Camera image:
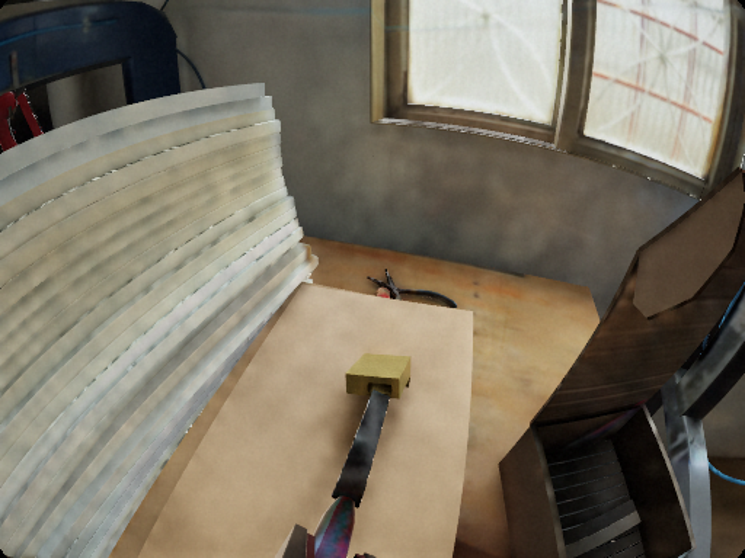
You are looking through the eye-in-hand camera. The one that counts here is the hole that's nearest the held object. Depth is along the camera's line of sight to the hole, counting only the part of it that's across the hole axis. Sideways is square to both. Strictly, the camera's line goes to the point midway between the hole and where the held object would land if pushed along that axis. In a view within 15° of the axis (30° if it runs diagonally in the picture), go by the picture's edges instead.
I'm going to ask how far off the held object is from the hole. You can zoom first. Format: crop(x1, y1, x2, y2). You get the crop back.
crop(320, 320, 470, 470)
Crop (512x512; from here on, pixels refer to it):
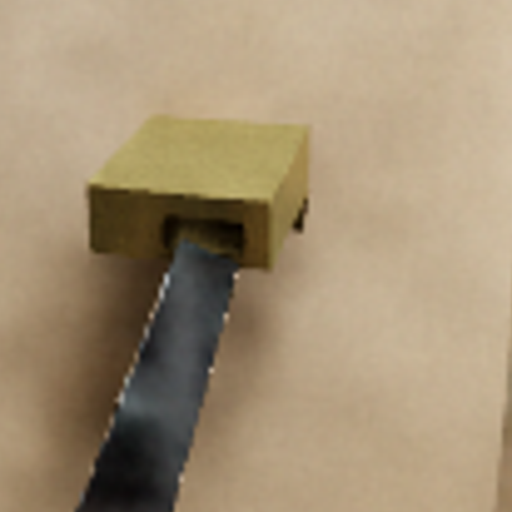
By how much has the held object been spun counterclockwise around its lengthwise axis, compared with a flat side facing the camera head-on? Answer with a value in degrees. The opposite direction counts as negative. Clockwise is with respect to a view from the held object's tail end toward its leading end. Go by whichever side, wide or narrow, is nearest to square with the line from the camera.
-9
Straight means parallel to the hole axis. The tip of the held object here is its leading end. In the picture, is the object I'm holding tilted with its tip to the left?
Yes
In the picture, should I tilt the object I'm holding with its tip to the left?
No
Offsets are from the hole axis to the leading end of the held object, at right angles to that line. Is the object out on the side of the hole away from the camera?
Yes
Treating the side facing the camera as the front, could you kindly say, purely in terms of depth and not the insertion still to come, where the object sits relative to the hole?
Behind it
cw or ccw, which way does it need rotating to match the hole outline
ccw
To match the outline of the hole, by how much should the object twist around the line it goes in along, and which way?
Anticlockwise, 25°.
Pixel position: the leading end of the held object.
(208, 255)
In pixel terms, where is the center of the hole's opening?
(203, 235)
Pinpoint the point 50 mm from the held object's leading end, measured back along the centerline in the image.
(163, 398)
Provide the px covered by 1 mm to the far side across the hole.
4.2
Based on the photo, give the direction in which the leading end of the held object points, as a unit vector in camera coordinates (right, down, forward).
[0.17, -0.14, 0.98]
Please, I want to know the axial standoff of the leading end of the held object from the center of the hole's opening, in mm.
0.9 mm
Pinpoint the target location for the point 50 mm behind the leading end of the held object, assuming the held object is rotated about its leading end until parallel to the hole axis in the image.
(127, 386)
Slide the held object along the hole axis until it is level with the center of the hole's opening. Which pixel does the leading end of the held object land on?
(209, 253)
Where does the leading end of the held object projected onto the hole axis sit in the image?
(202, 237)
